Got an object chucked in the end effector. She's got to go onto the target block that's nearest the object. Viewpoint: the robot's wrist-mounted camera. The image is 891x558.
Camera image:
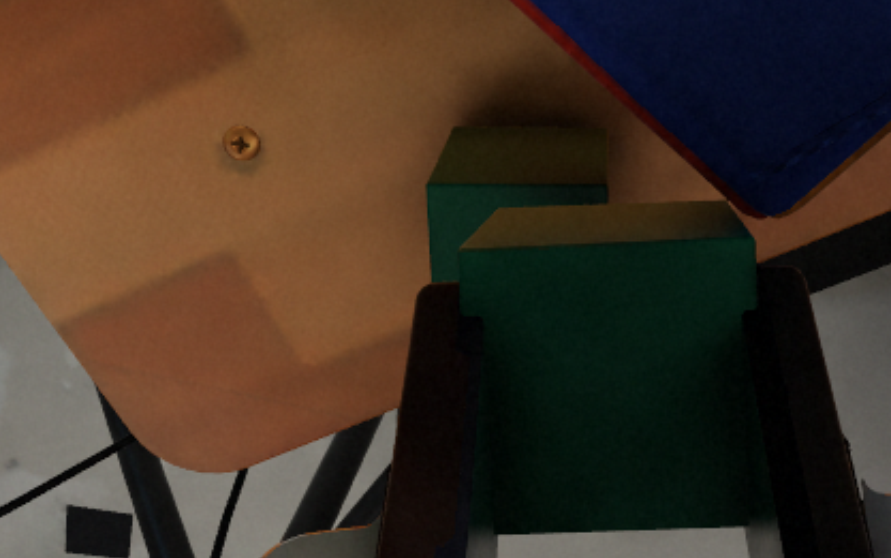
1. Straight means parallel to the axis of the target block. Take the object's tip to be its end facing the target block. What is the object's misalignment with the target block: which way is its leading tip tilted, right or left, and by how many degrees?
Right, 2.6 degrees
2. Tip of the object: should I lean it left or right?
Left.
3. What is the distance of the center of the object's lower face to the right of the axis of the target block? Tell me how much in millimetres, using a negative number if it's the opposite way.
15
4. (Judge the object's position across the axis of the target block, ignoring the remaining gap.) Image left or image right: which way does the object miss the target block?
Image right
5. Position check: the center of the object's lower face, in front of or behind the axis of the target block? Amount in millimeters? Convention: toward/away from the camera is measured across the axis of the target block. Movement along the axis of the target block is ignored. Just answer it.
In front, 13 mm
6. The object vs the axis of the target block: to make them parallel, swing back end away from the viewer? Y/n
Yes
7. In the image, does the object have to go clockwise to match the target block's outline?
Yes.
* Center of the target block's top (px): [518, 267]
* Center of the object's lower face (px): [616, 317]
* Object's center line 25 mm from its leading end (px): [613, 376]
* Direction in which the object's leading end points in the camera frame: [0.00, -0.07, 1.00]
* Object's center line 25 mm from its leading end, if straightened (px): [617, 437]
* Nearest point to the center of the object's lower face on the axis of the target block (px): [494, 392]
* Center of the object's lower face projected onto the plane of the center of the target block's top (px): [615, 204]
